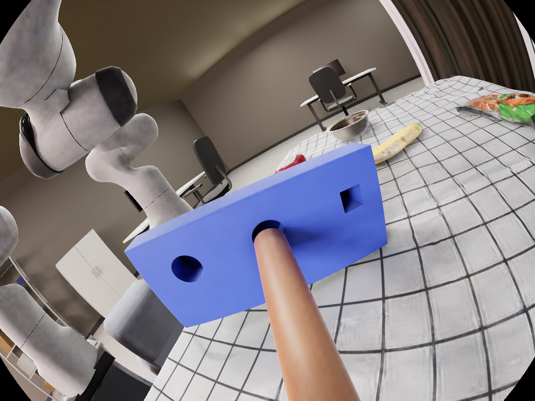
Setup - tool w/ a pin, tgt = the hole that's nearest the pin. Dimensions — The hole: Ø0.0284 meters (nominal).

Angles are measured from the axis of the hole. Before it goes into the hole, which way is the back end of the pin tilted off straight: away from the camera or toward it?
The back end is tilted 4° away from the camera.
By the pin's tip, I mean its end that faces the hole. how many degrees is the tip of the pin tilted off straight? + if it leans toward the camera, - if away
+4°
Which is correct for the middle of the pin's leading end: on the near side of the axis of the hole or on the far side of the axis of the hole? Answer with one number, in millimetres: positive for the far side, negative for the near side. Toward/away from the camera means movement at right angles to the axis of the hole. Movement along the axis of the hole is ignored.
3.5
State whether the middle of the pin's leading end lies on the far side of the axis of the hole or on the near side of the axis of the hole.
Far side
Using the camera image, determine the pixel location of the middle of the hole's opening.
(269, 236)
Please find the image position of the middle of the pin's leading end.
(270, 241)
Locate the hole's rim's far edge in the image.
(274, 250)
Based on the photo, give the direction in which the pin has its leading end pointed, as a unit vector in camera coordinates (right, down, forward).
[-0.16, -0.35, 0.92]
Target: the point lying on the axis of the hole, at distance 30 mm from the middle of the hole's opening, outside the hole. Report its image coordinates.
(276, 255)
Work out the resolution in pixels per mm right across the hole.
1.3
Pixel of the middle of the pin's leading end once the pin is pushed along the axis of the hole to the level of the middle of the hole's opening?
(269, 240)
